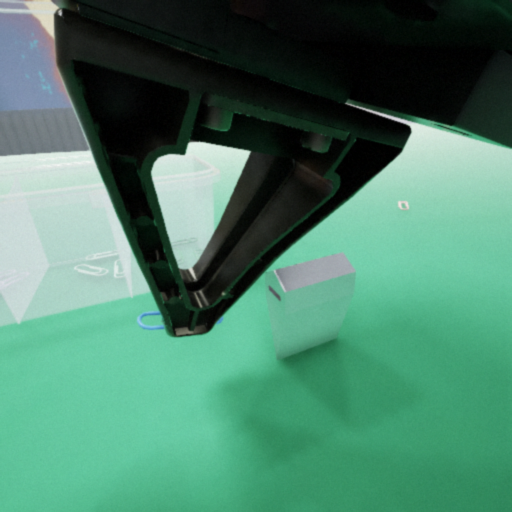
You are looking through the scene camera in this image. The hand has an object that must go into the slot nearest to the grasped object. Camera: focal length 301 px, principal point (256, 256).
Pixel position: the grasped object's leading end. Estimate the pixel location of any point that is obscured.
(222, 314)
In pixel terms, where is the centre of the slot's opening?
(274, 292)
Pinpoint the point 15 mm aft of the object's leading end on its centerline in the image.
(180, 317)
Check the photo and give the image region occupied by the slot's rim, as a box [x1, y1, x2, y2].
[268, 284, 280, 301]
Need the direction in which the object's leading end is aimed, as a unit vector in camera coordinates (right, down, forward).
[0.85, 0.05, 0.52]
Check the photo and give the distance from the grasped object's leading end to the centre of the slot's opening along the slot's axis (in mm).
19.5 mm
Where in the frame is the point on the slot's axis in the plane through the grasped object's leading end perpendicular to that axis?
(223, 307)
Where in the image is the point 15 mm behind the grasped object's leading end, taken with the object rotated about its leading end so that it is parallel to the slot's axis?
(179, 327)
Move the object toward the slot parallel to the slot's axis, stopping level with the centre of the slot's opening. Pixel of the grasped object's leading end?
(272, 299)
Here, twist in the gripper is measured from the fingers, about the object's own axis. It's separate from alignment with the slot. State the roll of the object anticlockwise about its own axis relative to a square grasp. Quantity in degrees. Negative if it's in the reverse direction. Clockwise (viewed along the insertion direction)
-1
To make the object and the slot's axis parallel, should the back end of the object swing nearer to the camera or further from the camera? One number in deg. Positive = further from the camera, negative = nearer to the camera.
14
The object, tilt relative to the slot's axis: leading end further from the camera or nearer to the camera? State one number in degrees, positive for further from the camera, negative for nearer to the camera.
14
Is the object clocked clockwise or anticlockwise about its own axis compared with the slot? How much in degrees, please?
clockwise, 12 degrees
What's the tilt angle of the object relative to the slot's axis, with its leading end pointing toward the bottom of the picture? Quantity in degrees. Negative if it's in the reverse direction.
12
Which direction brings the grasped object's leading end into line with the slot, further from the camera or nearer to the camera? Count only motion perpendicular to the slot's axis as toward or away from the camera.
nearer
